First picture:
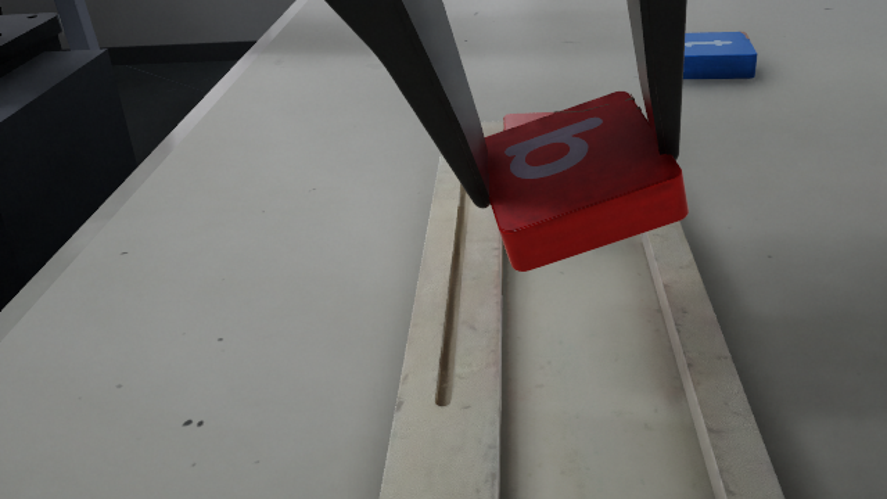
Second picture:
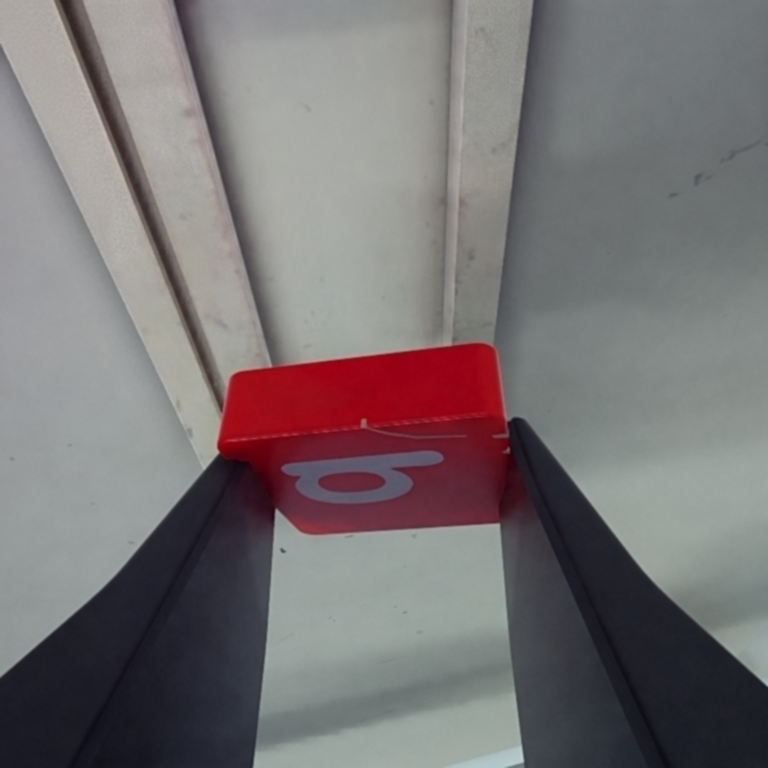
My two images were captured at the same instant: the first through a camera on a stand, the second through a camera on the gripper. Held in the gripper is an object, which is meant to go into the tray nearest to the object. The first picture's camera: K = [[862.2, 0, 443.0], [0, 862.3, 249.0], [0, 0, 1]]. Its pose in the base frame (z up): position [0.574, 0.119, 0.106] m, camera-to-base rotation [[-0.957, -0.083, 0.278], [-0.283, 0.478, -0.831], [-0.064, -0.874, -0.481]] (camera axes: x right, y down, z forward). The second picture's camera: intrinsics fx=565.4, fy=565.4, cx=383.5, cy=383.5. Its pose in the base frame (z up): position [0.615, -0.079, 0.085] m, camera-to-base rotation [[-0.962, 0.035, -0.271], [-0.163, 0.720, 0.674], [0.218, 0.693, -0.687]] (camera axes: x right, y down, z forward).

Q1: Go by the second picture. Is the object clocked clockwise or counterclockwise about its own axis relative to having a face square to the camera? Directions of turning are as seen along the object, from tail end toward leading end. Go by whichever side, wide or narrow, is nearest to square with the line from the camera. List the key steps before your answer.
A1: Across its leading end, its midline runs from x=271, y=435 to x=502, y=412
Square to the camera, that would run from x=264, y=423 to x=500, y=425
So it's rolled about 12° counterclockwise
Answer: Counterclockwise

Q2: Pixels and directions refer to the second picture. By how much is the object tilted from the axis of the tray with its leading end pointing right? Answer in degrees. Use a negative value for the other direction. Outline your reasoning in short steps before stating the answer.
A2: Leading end at x=382, y=424
10 mm back along its center line: x=382, y=495
If it were straight, that would be at x=400, y=485
The difference has a component of 20.7 px left
At about 8.17 px/mm, that's 20.7 / 8.17 = 2.5 mm
Its tail end leans asin(2.5 / 10) = 14° that way, so its leading end points right
Answer: 14

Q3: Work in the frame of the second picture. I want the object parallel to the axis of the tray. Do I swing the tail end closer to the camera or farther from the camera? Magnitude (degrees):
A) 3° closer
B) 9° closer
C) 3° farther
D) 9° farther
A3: B

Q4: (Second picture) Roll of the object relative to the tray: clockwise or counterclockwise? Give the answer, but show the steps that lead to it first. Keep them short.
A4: Across its leading end, its midline runs from x=271, y=435 to x=502, y=412
Matched to the tray, that would run from x=265, y=425 to x=501, y=423
So it's rolled about 10° counterclockwise
Answer: Counterclockwise

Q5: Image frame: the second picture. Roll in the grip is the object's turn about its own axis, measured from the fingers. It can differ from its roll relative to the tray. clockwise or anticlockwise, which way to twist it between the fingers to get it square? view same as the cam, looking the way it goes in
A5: clockwise

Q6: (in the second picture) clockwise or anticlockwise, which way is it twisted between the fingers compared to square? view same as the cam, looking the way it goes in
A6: anticlockwise
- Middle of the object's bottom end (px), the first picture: x=579, y=196
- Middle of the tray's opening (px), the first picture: x=586, y=324
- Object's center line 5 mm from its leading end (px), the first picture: x=573, y=174
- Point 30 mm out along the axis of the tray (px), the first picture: x=589, y=188
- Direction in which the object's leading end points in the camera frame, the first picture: [0.30, 0.74, 0.60]
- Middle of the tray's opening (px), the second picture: x=356, y=297
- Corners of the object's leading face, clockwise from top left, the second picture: x=220, y=371, x=497, y=337, x=505, y=464, x=307, y=481
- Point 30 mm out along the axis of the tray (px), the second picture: x=398, y=431
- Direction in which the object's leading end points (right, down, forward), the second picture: [0.00, -0.84, 0.55]
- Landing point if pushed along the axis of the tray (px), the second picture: x=346, y=298
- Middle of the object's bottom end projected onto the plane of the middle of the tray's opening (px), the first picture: x=577, y=324

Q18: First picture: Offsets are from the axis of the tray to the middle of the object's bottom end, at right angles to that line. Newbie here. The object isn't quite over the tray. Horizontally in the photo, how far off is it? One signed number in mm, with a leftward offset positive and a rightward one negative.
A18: +1.8 mm
